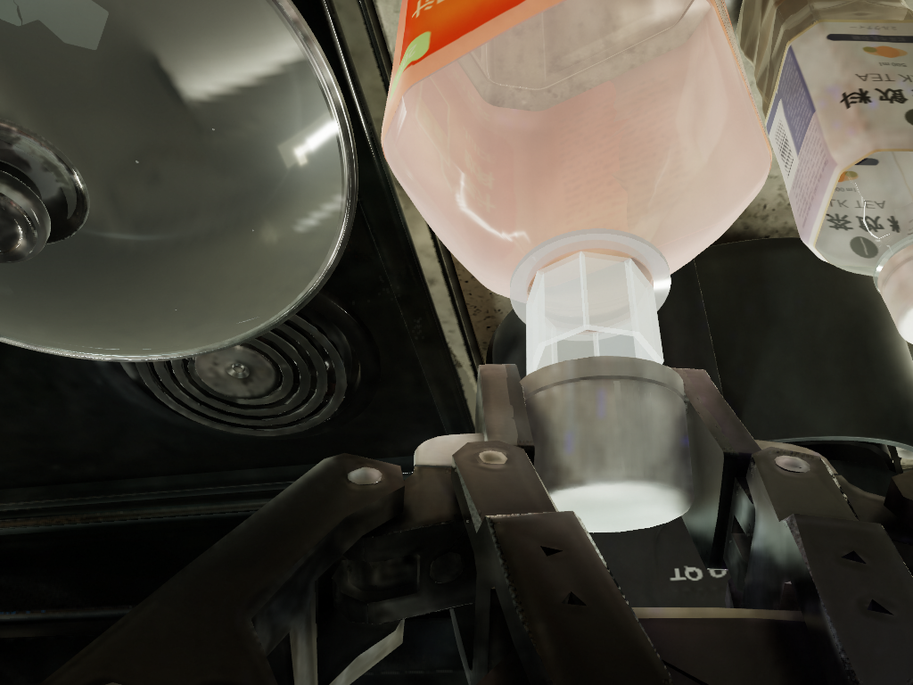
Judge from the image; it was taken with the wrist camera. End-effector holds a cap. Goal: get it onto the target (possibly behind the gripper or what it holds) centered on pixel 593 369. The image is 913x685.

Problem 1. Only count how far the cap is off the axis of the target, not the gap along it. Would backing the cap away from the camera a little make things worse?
No
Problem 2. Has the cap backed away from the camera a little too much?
No
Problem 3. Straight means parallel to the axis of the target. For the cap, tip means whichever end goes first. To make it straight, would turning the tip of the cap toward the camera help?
No
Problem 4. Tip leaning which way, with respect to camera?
Toward the camera.
